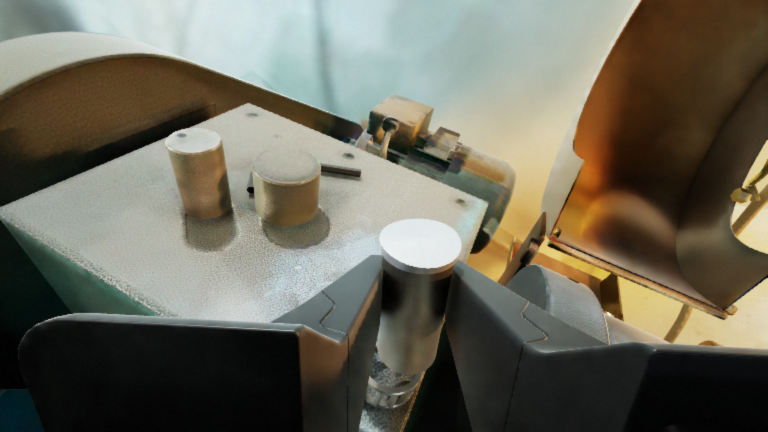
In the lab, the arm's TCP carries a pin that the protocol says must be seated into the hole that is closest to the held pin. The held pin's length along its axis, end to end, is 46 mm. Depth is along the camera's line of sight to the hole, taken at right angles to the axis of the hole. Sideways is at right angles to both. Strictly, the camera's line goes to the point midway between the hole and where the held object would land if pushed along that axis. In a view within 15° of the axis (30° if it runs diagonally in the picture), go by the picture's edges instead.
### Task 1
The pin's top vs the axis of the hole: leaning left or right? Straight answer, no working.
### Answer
Left
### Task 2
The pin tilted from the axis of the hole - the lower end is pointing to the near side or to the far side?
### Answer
Near side
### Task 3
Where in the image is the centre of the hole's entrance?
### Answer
(391, 357)
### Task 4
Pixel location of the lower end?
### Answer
(406, 348)
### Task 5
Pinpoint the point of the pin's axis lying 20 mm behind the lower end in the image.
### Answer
(411, 307)
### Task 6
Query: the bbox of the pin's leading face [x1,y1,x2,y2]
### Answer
[377, 324, 436, 375]
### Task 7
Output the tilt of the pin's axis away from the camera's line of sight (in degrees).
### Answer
37
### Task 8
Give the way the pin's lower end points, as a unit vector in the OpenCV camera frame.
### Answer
[-0.04, 0.84, 0.54]
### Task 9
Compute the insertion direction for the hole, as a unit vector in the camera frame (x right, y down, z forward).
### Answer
[-0.18, 0.74, 0.65]
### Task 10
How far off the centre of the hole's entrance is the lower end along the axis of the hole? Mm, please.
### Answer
7.5 mm
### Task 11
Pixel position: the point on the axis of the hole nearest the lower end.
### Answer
(395, 346)
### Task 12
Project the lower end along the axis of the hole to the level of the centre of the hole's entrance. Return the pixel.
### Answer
(401, 358)
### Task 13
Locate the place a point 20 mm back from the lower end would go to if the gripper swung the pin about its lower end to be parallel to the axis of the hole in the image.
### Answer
(421, 316)
